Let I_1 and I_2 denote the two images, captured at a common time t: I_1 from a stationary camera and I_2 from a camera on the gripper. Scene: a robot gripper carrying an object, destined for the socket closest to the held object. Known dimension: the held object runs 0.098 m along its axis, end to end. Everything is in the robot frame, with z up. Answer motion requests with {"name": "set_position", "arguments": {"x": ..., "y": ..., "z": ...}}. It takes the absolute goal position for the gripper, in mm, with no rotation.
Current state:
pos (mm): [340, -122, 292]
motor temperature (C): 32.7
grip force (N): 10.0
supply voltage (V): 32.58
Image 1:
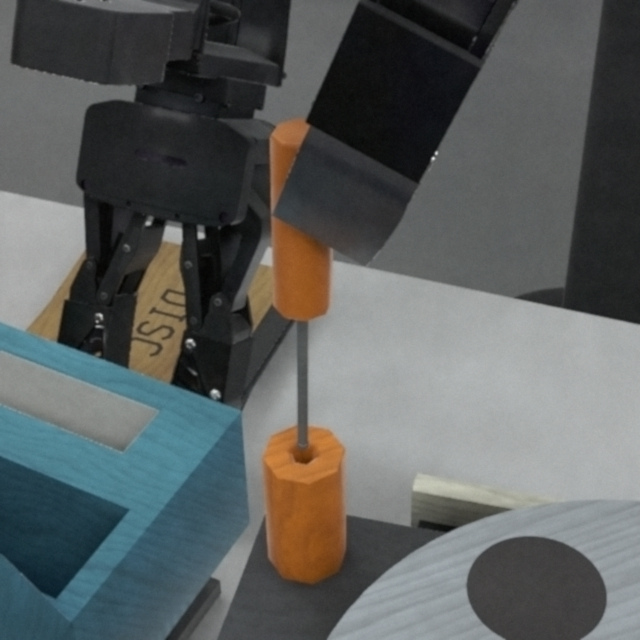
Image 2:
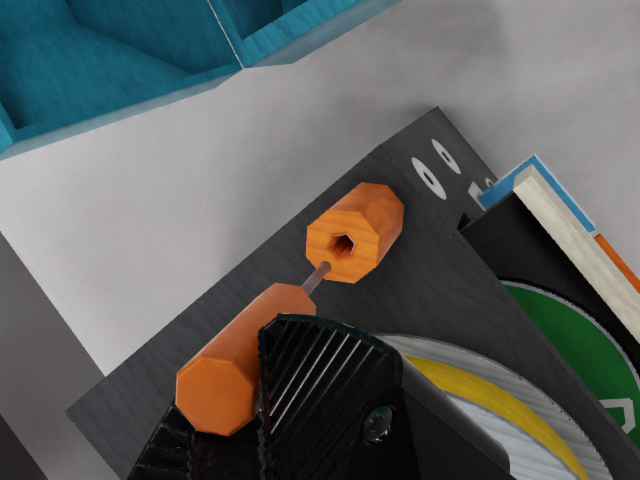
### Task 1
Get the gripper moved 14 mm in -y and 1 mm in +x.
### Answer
{"name": "set_position", "arguments": {"x": 341, "y": -136, "z": 292}}
